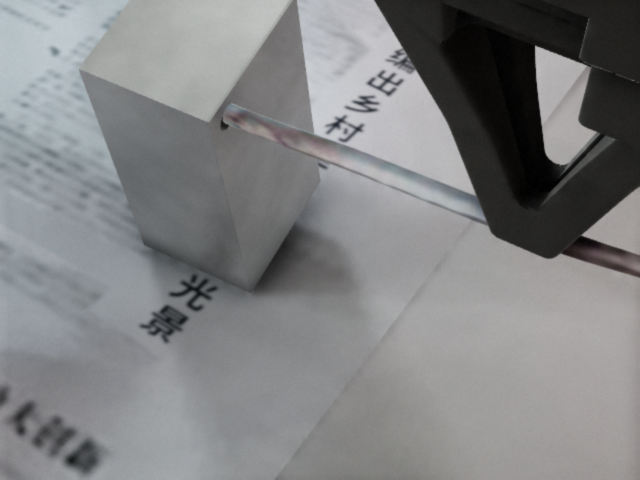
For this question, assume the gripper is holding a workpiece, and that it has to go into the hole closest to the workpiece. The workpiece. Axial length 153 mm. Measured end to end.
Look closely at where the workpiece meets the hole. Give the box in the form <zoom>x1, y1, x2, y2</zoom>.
<zoom>210, 20, 370, 180</zoom>
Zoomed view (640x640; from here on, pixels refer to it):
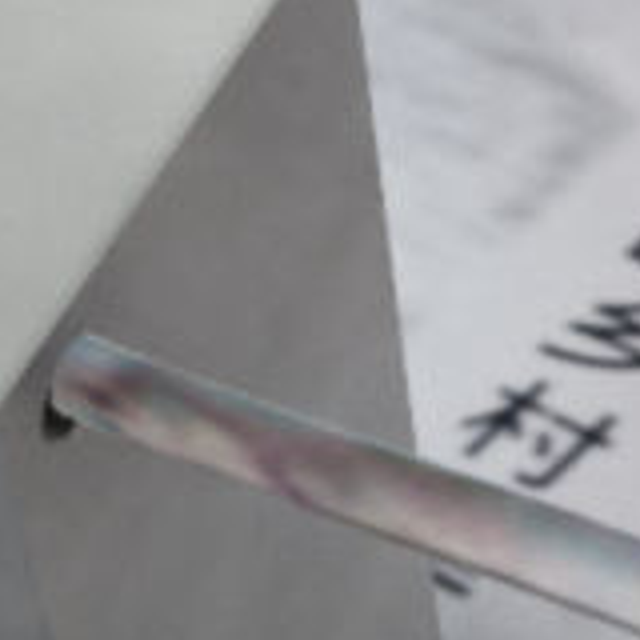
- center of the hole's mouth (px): (68, 396)
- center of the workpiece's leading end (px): (71, 373)
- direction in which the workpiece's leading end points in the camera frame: [-0.87, -0.34, 0.34]
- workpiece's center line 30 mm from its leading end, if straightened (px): (537, 564)
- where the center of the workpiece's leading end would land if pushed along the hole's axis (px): (52, 365)
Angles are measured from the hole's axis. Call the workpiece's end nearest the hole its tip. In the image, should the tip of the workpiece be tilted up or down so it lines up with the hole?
up
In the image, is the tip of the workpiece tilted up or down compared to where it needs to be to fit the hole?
down
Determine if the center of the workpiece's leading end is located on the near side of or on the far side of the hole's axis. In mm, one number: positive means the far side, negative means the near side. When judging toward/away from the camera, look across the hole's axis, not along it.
-3.9
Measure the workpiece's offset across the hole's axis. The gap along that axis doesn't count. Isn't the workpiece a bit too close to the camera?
Yes
